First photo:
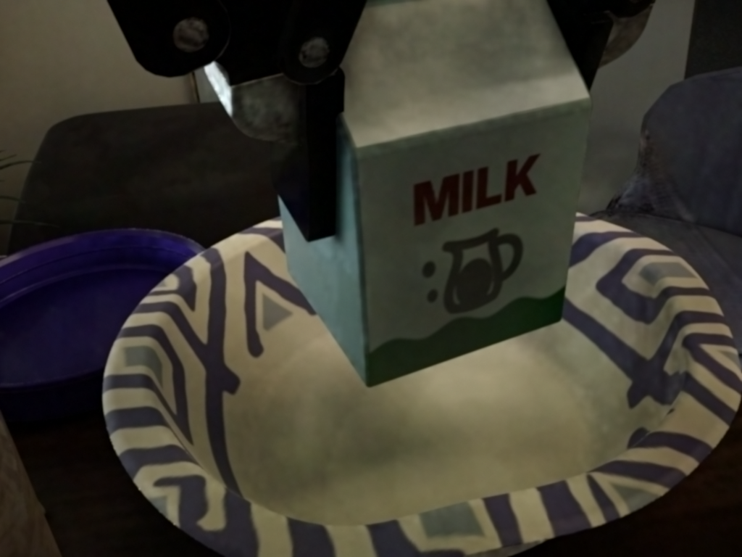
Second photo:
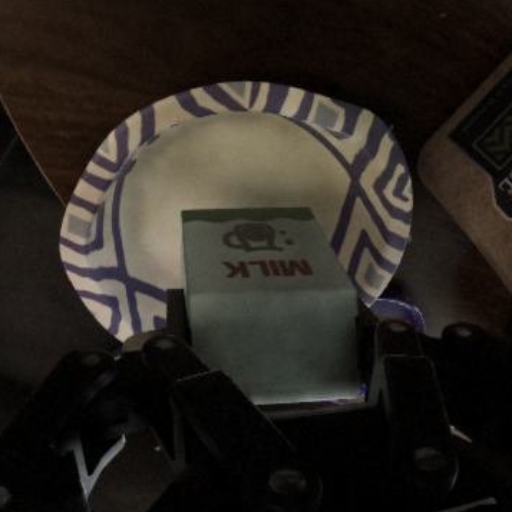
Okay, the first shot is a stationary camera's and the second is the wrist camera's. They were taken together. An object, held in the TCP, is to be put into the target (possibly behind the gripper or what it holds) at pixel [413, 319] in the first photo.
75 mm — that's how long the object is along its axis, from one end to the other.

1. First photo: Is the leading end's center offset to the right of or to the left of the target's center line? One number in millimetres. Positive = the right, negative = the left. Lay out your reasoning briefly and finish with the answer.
Leading end at (418, 299), target at (413, 319)
Gap along the axis ≈ 4.6 mm
Pushed straight in, it lands at (418, 314)
Its miss has a component of 5.6 px to the right
Scale that way ≈ 4.02 px/mm
Offset = 5.6 / 4.02 = 1.4 mm
Final answer: 1.4
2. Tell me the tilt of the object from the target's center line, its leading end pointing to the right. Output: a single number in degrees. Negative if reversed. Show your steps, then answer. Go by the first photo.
Leading end at (418, 299)
50 mm back along its center line: (417, 106)
If it were straight, that would be at (406, 102)
The difference has a component of 10.4 px to the right
At about 4.74 px/mm, that's 10.4 / 4.74 = 2.2 mm
Its rear end leans asin(2.2 / 50) = 3° that way, so its leading end points to the left
Final answer: -3
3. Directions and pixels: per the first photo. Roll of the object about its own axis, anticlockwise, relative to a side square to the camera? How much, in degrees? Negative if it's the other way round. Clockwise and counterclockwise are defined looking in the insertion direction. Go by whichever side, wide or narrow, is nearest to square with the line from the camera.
28
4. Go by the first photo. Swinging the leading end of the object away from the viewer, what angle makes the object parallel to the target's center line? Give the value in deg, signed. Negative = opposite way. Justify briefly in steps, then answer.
If it were straight, the object would be seen about 57° from end-on
It's seen about 54° from end-on
Its rear end leans 57 - 54 = 3° toward the viewer, so its leading end points away from the viewer
Final answer: -3
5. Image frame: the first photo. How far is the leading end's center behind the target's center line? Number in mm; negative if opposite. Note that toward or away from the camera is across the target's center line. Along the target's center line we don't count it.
2.1
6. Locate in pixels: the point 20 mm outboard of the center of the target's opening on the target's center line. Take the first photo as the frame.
(409, 249)
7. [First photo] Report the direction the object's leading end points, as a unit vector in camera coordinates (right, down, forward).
[0.04, 0.82, 0.57]
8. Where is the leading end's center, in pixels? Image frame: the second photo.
(241, 260)
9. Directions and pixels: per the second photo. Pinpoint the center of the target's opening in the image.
(245, 250)
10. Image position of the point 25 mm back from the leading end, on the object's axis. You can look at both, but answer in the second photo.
(251, 298)
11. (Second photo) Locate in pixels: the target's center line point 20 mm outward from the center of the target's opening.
(253, 282)
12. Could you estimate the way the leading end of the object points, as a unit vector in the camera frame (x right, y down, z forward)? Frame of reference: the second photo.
[-0.05, -0.56, 0.82]
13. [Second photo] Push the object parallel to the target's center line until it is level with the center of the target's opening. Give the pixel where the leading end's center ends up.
(240, 253)
